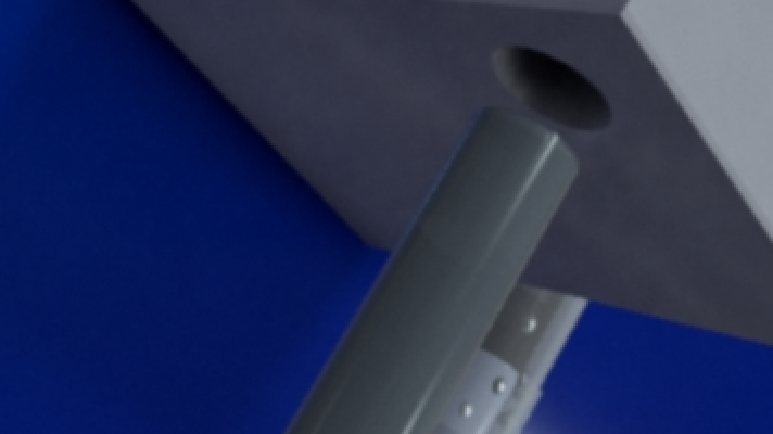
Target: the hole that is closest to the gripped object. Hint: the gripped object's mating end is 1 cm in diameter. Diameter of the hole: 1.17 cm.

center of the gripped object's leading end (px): (526, 142)
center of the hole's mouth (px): (551, 89)
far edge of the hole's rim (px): (537, 113)
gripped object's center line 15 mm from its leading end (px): (441, 289)
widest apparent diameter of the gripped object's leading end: 115 px
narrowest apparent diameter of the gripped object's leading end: 44 px
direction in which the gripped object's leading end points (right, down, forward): [0.49, -0.83, 0.28]
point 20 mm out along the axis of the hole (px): (437, 278)
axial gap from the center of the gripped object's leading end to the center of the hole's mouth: 6.0 mm
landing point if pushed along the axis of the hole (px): (560, 86)
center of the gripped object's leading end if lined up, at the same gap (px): (517, 144)
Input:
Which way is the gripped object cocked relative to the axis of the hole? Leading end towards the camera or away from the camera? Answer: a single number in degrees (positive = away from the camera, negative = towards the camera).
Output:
0
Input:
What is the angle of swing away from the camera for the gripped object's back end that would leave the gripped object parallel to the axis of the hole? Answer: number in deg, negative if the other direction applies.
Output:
0
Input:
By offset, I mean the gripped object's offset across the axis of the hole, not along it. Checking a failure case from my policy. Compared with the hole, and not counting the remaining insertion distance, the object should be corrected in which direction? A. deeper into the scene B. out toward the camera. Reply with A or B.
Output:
A
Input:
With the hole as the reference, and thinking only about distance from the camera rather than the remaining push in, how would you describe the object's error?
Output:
Closer to the camera than the target
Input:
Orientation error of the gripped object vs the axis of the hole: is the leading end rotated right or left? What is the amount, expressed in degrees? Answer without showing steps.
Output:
1° left
